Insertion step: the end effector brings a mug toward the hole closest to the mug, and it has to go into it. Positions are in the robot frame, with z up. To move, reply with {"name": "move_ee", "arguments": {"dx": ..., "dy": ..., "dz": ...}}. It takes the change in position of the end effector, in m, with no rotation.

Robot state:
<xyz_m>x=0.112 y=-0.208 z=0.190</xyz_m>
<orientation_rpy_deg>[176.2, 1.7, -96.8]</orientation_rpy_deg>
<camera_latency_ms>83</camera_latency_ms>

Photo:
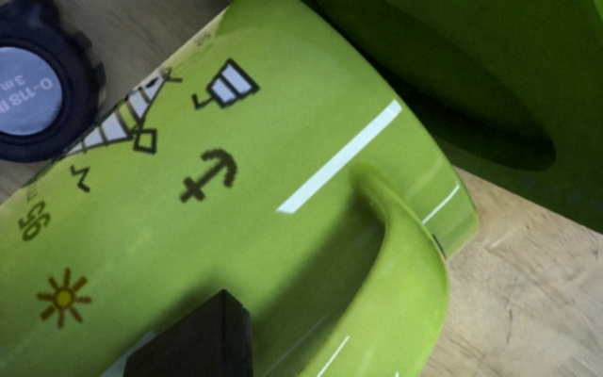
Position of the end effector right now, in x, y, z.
x=0.112 y=-0.208 z=0.190
